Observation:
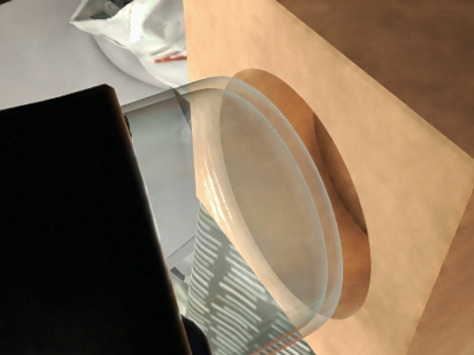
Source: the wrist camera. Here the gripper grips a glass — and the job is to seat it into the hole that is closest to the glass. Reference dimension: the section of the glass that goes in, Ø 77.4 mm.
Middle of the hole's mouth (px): (284, 198)
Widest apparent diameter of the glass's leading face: 253 px
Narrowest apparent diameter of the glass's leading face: 102 px
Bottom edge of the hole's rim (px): (337, 319)
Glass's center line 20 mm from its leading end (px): (207, 227)
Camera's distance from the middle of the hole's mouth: 19.5 cm
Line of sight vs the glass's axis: 67.0 degrees
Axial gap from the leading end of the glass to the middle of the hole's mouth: 9.0 mm
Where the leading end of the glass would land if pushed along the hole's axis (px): (297, 188)
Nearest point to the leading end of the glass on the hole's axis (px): (258, 209)
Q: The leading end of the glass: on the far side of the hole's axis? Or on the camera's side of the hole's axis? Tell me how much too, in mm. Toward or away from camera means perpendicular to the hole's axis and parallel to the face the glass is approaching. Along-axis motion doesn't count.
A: 10.7 mm to the camera's side
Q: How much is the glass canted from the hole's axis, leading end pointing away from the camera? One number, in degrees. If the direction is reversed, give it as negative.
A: -0.1
